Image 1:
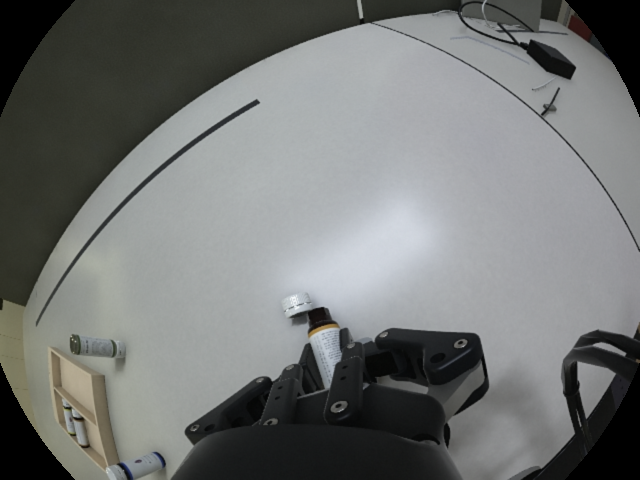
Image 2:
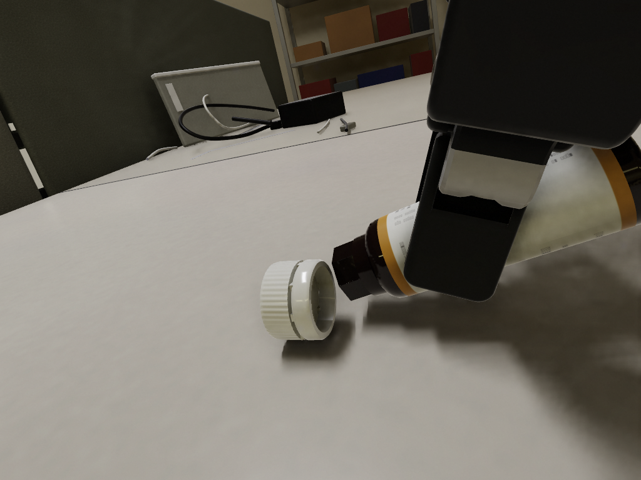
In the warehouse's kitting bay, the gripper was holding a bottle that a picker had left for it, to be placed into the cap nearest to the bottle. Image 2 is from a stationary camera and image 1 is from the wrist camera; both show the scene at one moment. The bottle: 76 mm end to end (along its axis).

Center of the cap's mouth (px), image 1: [300, 314]
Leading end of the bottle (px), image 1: [317, 312]
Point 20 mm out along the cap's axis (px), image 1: [308, 338]
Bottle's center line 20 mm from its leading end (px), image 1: [325, 335]
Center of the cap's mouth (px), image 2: [323, 299]
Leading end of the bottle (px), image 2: [346, 273]
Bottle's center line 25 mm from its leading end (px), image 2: [424, 245]
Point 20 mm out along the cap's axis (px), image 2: [394, 297]
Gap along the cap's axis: 3.6 mm
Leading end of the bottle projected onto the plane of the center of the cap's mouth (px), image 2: [335, 274]
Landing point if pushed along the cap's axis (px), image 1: [315, 308]
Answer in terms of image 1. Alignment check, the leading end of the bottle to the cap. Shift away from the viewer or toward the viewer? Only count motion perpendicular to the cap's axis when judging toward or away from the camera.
Away
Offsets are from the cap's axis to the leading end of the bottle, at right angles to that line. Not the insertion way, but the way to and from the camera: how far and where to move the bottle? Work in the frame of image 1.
3.5 mm farther from the camera
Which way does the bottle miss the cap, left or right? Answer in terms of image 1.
right
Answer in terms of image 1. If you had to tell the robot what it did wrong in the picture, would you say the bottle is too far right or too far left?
I'd say it's too far right.
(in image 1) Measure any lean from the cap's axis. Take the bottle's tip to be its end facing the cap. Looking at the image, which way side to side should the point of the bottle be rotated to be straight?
Left
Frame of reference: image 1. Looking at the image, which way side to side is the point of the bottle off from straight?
Right
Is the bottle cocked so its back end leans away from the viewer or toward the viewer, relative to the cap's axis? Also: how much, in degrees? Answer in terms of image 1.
17 degrees toward
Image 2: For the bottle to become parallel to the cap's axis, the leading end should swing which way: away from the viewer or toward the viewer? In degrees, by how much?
7 degrees toward
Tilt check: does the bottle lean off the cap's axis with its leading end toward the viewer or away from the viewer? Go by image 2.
Away
